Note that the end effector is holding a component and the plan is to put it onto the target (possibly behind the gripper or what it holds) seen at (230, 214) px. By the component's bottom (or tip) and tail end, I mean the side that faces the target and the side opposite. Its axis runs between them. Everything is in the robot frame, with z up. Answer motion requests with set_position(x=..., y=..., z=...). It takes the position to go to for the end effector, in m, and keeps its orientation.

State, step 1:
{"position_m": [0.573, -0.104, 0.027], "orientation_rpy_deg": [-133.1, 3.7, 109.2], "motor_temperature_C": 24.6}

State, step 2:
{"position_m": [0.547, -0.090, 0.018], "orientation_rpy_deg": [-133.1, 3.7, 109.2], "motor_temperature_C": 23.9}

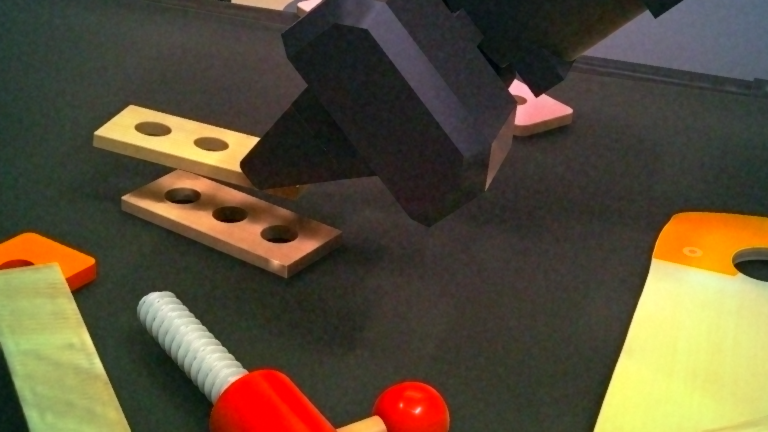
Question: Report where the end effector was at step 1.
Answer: [0.573, -0.104, 0.027]
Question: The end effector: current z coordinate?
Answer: 0.018 m
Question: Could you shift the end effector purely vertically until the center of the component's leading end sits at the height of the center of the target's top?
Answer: set_position(x=0.547, y=-0.090, z=0.003)
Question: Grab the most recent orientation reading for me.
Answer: [-133.1, 3.7, 109.2]
